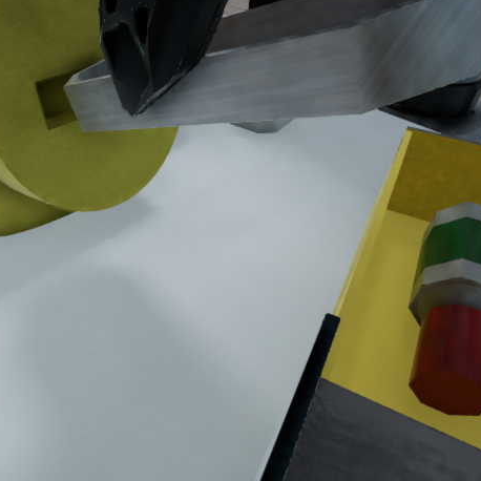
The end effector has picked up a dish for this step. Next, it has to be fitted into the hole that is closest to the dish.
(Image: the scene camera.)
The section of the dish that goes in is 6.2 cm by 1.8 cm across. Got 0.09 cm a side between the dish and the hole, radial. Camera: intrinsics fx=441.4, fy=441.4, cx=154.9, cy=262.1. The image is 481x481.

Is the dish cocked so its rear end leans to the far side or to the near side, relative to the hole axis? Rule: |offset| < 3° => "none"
none

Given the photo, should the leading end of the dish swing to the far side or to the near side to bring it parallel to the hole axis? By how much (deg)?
Near side, 1°

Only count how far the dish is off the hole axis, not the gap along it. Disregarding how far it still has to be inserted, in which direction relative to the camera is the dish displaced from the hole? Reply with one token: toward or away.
toward

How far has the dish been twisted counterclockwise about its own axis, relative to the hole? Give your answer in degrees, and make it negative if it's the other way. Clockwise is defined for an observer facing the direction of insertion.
8

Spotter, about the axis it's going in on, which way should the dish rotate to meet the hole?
Clockwise

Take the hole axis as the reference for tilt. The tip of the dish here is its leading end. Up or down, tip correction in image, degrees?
Up 7°

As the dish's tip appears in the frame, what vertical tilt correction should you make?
Tip tilted up

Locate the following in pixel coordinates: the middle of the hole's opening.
(100, 87)

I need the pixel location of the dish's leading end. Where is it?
(104, 83)

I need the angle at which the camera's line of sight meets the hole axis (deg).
37°

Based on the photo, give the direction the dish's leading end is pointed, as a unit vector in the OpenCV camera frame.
[-0.67, -0.18, 0.72]

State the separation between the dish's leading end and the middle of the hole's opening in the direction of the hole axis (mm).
5.8 mm

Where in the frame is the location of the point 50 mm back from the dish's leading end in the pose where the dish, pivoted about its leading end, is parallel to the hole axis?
(188, 87)

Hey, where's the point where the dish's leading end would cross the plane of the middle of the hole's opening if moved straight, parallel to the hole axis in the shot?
(96, 83)
